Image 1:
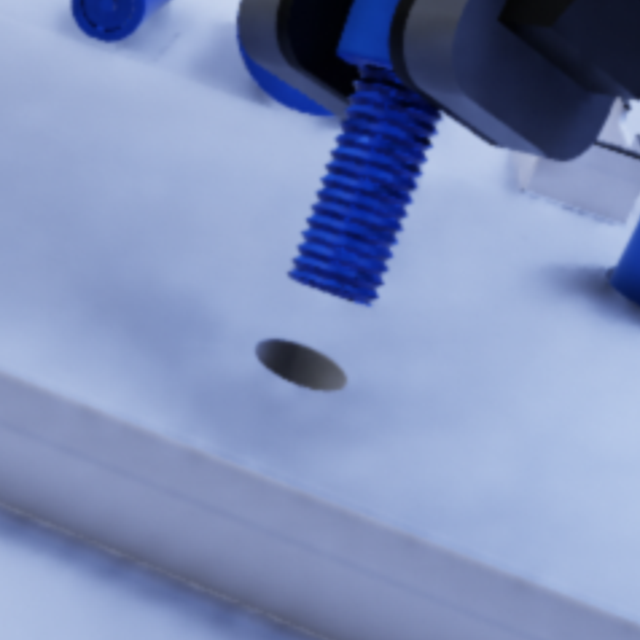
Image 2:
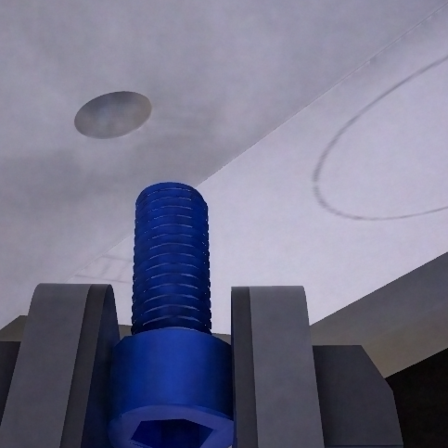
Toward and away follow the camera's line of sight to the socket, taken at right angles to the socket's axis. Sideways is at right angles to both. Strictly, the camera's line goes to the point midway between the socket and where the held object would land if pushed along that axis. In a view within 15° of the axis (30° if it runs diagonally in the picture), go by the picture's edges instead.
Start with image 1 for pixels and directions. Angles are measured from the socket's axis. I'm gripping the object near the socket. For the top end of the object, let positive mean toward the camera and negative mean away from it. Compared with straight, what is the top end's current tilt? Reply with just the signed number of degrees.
-18
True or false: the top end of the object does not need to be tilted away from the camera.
True
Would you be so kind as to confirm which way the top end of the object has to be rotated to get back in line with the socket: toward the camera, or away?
Toward
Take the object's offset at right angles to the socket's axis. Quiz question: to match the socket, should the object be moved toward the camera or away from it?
Away from it
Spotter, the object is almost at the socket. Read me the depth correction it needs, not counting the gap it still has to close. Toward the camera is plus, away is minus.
-6.2 mm
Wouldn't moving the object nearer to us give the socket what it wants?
No
